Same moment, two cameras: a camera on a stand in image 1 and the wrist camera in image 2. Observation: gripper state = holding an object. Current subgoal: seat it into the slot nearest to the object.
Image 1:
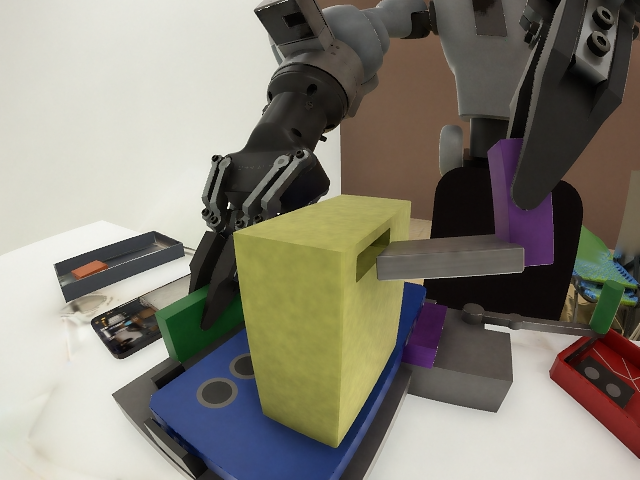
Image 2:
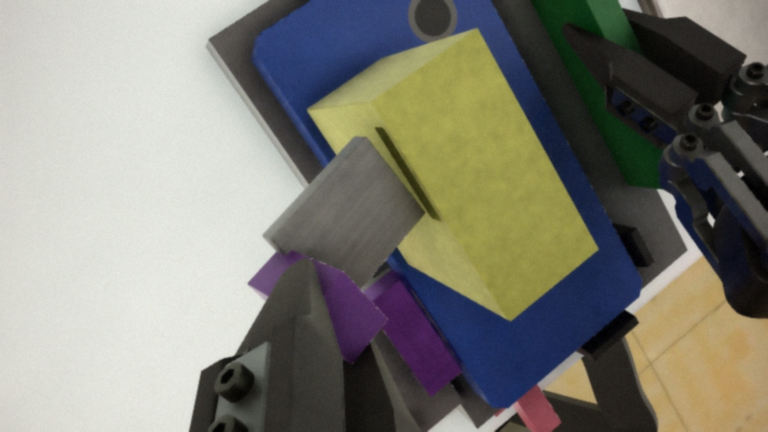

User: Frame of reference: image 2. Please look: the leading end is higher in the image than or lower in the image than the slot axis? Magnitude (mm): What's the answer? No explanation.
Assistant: Higher, 2 mm
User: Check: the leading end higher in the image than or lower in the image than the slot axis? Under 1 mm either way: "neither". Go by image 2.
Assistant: Higher
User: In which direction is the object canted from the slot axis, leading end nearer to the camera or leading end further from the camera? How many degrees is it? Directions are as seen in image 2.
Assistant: Further, 7°
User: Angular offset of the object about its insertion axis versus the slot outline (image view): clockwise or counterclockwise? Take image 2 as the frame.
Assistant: clockwise
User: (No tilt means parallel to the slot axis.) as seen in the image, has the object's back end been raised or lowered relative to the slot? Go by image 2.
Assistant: it's been lowered.
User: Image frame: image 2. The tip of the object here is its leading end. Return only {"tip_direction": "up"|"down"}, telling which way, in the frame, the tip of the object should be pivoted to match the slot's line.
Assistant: {"tip_direction": "down"}
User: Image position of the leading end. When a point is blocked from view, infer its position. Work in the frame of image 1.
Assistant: (384, 258)
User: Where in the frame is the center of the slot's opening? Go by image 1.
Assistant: (375, 251)
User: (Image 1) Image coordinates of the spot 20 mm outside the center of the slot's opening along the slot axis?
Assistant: (446, 263)
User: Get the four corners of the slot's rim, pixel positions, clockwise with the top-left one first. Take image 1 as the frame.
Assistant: (356, 256), (390, 226), (389, 248), (355, 284)
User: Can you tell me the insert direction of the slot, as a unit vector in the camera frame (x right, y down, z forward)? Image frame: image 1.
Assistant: [-0.87, -0.14, 0.47]
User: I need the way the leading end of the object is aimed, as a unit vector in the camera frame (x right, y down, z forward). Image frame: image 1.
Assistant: [-0.93, 0.07, 0.37]
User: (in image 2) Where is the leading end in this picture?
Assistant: (391, 174)
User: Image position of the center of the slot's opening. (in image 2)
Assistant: (408, 174)
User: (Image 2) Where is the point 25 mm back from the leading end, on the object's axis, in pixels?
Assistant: (327, 247)
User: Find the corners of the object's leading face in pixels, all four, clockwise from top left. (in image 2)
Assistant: (354, 134), (367, 135), (427, 212), (414, 210)
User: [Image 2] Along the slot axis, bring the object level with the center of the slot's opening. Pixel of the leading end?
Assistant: (402, 166)
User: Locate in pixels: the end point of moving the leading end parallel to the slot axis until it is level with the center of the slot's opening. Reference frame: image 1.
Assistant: (372, 256)
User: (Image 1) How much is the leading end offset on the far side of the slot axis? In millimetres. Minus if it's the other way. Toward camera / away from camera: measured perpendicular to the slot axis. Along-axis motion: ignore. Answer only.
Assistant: -2
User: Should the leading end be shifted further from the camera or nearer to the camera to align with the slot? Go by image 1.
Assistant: Further
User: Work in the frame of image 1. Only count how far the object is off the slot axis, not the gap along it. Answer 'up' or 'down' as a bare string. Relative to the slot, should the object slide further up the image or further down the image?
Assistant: up
